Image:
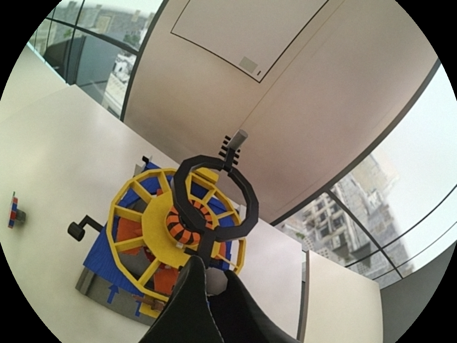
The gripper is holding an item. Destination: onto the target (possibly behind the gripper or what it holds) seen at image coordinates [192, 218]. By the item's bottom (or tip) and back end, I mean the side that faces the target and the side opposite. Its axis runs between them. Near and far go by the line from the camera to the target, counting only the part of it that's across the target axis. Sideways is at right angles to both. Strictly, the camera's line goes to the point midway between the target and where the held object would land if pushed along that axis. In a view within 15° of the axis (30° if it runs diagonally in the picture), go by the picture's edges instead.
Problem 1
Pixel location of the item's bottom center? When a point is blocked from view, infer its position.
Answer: [217, 196]
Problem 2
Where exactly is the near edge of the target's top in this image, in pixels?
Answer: [178, 233]
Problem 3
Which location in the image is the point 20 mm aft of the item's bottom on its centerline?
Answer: [228, 184]
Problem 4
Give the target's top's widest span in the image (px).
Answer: 46
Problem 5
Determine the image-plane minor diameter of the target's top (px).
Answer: 38
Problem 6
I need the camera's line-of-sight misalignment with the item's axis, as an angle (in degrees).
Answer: 44
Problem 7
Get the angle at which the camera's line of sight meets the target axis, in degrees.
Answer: 33
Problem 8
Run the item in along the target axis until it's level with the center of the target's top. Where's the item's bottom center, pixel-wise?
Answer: [187, 227]
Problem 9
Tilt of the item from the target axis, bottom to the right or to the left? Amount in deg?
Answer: 0 degrees
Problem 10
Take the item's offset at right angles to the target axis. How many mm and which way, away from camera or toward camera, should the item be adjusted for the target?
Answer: 16 mm away from the camera.
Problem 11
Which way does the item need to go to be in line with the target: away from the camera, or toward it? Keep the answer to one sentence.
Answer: It needs to go away from the camera.
